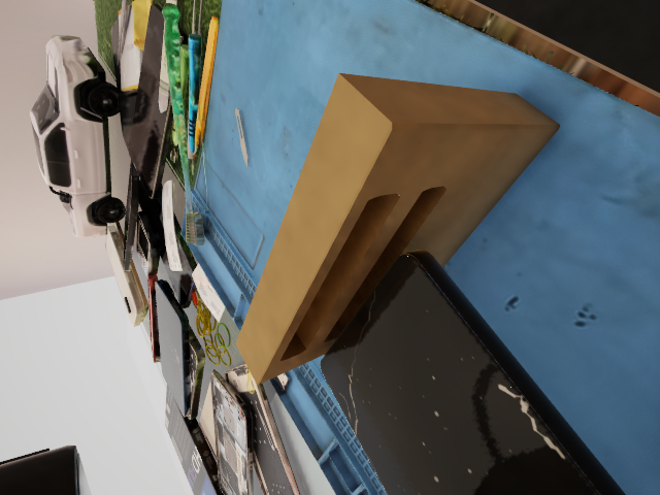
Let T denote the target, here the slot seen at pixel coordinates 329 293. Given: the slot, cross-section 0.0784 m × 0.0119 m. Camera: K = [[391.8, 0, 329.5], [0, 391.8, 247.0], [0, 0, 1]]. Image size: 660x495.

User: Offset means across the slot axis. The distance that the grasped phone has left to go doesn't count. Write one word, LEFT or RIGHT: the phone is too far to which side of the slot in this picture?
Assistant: RIGHT
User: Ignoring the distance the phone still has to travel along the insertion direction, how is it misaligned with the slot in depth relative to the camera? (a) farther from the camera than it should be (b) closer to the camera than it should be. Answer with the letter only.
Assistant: a
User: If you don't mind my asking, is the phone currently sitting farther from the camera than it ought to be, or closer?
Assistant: farther
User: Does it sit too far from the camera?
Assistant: Yes.
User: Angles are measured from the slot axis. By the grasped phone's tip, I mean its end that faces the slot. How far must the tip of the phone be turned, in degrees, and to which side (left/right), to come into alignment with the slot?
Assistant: 3 degrees, left
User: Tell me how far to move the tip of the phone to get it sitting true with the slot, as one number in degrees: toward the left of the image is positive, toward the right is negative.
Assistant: 3°
